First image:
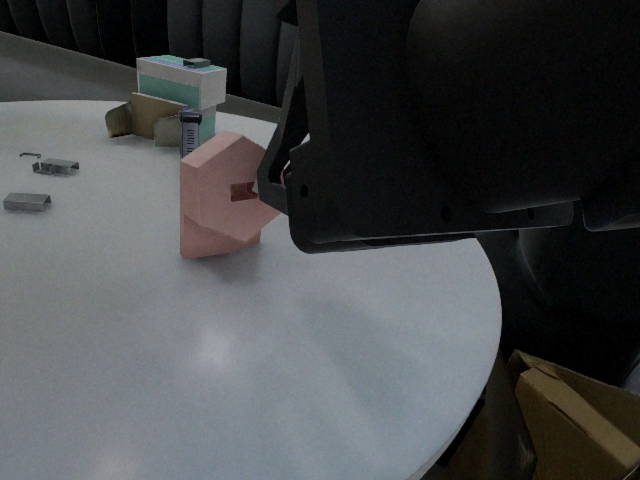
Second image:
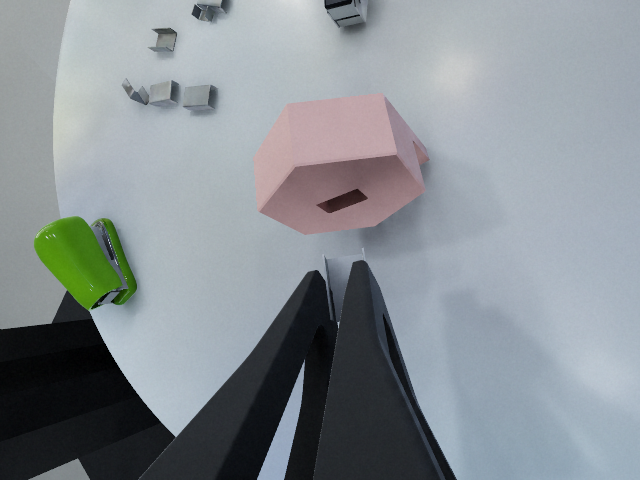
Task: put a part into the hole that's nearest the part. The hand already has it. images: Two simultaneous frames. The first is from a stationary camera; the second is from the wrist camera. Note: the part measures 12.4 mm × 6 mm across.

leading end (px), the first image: (264, 189)
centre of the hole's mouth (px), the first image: (244, 191)
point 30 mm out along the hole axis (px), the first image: (275, 205)
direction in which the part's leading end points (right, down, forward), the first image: [-0.60, -0.33, 0.73]
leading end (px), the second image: (343, 254)
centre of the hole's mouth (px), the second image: (342, 201)
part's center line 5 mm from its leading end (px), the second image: (346, 269)
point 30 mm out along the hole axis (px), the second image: (357, 288)
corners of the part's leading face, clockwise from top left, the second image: (322, 254), (363, 247), (364, 253), (324, 260)
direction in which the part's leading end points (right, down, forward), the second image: [-0.12, -0.93, 0.35]
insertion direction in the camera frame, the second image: [-0.13, -0.92, 0.37]
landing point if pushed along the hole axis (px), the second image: (334, 195)
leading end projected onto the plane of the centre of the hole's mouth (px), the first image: (244, 180)
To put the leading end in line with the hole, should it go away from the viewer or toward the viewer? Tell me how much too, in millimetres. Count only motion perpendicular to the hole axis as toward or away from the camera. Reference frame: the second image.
5.2 mm away
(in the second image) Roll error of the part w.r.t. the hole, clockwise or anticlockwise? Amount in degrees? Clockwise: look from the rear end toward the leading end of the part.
22° clockwise
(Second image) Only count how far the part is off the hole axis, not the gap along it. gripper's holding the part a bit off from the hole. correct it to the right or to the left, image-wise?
to the right
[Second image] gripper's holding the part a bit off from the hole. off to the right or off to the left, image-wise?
to the left
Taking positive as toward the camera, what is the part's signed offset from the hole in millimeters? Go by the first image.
+2.7 mm
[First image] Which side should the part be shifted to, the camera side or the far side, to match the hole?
The far side, 2.7 mm.
